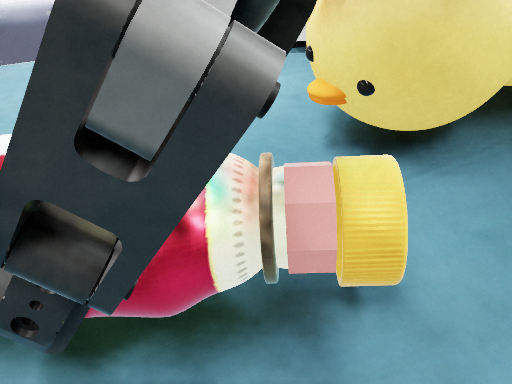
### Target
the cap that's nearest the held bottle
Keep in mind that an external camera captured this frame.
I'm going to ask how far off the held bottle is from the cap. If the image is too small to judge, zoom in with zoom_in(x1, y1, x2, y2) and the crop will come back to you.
zoom_in(140, 90, 390, 340)
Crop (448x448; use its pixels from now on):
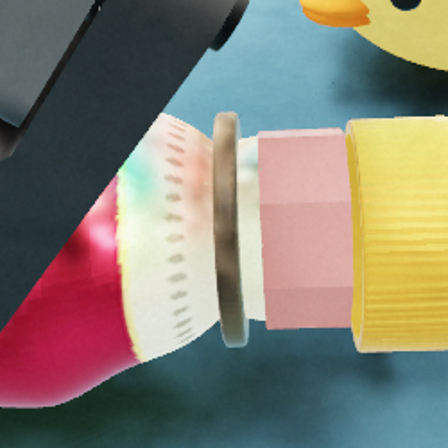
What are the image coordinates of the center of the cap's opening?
[352, 235]
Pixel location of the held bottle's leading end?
[345, 224]
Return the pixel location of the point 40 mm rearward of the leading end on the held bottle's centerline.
[91, 234]
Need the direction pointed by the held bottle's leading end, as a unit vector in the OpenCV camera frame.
[1.00, -0.04, -0.08]
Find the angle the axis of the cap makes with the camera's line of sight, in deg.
85°
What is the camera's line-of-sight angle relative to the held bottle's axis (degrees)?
86°
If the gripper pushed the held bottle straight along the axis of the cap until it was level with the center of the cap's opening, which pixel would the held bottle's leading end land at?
[353, 224]
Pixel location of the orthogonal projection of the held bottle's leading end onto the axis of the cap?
[343, 235]
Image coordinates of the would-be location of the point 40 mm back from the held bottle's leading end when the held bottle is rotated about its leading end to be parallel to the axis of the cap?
[90, 233]
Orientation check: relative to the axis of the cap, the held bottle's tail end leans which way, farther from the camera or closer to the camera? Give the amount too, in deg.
Farther, 1°
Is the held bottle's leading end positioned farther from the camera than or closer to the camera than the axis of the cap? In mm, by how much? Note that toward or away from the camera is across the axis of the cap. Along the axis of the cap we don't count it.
Can't tell exactly from this view: somewhere between 14.0 mm closer and 1.0 mm farther. I'd look again from closer, or from another side.
